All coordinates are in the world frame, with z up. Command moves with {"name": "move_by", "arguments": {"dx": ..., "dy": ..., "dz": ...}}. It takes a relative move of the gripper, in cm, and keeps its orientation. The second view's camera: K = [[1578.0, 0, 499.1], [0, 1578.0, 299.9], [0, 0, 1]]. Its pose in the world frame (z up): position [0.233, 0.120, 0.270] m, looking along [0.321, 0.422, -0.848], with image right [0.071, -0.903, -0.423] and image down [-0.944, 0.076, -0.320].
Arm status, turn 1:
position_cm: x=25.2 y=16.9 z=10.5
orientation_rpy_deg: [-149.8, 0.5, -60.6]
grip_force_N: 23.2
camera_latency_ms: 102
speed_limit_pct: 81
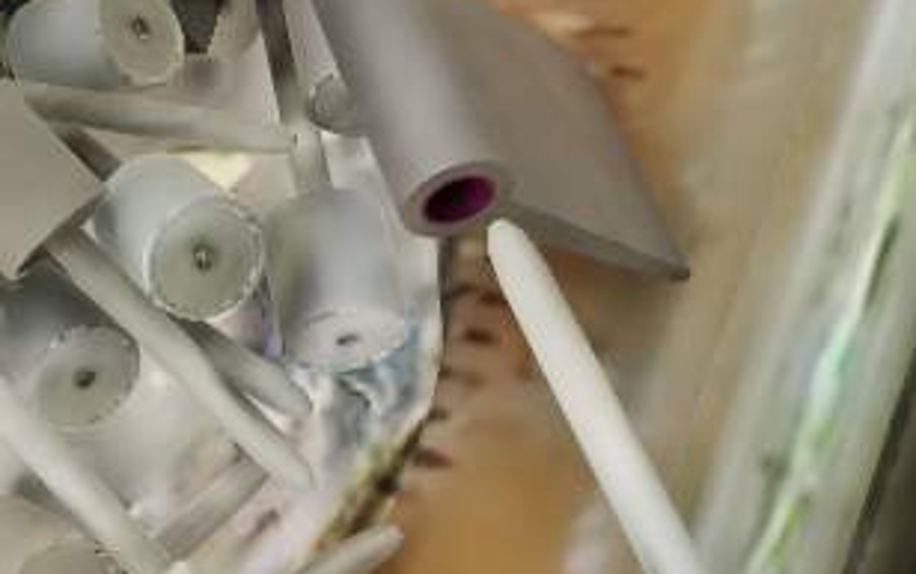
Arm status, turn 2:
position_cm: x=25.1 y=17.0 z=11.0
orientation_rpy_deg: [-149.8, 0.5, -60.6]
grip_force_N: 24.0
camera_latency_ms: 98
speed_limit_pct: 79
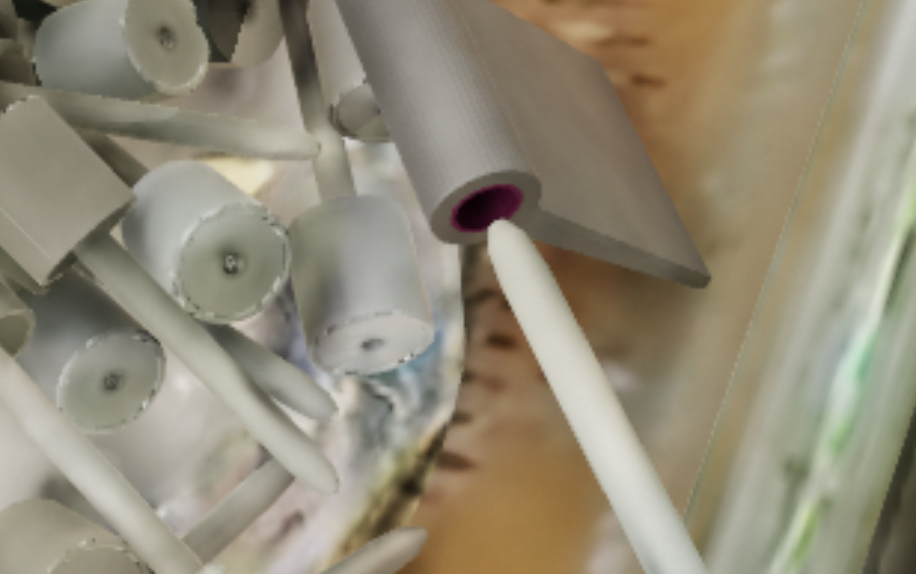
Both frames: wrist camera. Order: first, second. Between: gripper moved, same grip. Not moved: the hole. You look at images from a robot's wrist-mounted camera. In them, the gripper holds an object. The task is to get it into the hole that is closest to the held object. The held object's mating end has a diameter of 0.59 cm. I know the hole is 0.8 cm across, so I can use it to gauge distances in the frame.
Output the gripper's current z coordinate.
11.0 cm
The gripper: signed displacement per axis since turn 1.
x=-0.1 y=0.1 z=0.5
